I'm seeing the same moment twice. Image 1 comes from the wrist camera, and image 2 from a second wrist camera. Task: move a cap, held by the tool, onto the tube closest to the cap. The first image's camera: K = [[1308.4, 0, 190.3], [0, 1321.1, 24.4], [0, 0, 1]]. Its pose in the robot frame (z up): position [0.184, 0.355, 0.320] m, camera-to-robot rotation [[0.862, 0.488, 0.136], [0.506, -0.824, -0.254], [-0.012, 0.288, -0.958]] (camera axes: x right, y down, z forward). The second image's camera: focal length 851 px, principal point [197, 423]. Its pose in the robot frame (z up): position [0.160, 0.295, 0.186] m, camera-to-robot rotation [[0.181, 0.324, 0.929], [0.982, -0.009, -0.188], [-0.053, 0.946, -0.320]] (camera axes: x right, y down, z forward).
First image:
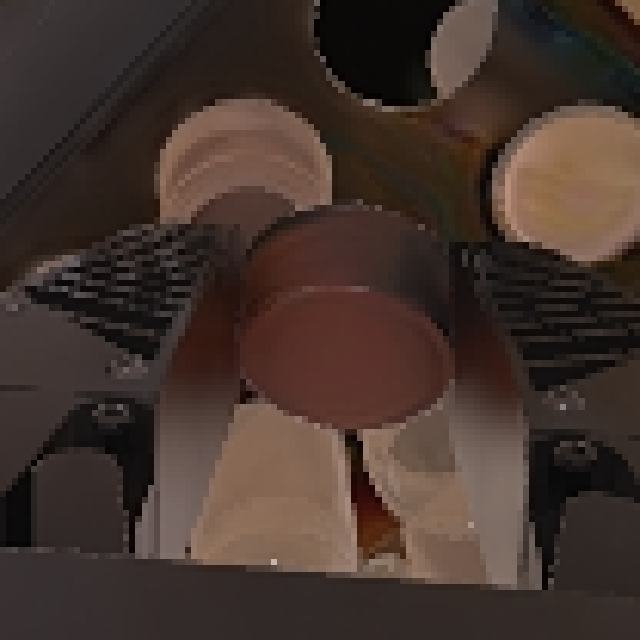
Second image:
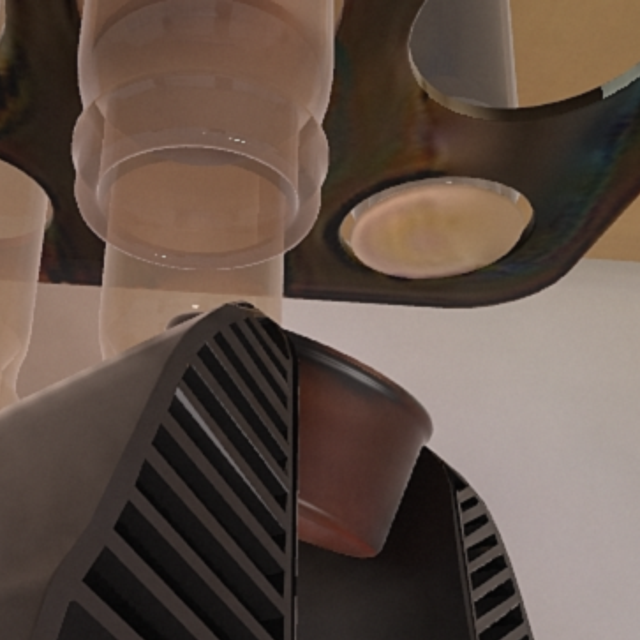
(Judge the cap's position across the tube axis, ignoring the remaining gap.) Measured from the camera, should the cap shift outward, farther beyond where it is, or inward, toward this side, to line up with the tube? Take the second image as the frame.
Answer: Inward

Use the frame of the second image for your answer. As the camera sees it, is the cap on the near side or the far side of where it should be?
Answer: the far side

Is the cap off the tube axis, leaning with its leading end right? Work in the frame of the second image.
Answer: yes

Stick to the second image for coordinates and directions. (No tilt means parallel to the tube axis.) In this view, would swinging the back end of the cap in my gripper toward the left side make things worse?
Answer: Yes

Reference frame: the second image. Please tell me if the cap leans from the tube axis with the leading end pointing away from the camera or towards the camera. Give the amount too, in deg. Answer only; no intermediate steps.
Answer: towards, 7 degrees

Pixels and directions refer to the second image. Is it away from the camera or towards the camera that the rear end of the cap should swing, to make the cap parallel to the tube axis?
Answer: towards

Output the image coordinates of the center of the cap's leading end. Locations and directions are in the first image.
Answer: [349, 280]

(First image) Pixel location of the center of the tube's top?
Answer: [249, 254]

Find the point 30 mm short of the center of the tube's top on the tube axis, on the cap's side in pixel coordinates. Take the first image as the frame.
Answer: [256, 358]

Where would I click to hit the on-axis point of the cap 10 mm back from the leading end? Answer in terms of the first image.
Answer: [345, 335]

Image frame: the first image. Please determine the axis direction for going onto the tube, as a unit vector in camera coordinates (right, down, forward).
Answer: [0.01, -0.29, 0.96]

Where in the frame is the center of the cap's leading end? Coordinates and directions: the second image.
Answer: [297, 379]

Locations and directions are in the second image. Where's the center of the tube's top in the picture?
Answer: [196, 214]

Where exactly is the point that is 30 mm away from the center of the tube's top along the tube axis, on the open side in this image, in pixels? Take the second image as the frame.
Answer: [180, 487]

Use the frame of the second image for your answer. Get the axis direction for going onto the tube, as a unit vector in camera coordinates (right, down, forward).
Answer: [0.05, -0.95, 0.32]

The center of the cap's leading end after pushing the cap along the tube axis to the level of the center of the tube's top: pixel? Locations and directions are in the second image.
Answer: [299, 257]

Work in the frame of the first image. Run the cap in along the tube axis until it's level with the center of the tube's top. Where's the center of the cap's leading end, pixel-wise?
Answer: [338, 233]

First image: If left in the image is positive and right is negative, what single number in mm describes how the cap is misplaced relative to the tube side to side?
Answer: -14.1 mm

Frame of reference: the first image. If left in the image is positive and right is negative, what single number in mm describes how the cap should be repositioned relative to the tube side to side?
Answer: +14.1 mm
